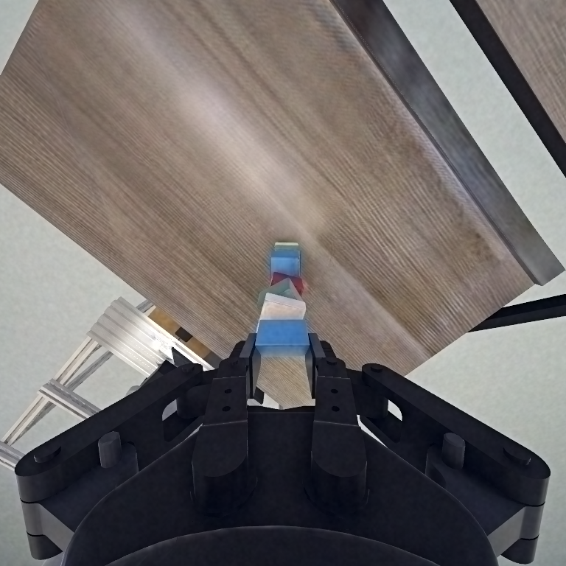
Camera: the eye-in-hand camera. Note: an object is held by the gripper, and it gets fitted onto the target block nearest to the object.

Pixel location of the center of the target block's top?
(280,322)
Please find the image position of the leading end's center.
(283,337)
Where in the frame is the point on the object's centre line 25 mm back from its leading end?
(282,361)
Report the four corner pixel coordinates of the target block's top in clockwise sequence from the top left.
(264,299), (306,309), (295,343), (255,334)
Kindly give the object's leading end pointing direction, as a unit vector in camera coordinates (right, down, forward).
[0.01, -0.34, 0.94]
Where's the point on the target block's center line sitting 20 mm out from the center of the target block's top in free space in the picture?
(279,336)
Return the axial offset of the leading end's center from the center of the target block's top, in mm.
17.4 mm
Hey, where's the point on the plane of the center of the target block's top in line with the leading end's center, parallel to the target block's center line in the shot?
(283,324)
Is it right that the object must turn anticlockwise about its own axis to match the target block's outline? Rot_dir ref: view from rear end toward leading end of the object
no
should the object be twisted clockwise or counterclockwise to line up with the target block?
clockwise
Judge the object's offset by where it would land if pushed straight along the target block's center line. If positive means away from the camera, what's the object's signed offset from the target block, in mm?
+2.1 mm
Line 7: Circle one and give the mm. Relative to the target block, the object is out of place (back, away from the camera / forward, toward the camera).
Back, away from the camera, 2.1 mm
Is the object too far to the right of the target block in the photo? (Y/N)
Y
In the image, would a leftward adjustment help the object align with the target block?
Yes
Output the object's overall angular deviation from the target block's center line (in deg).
1 degree
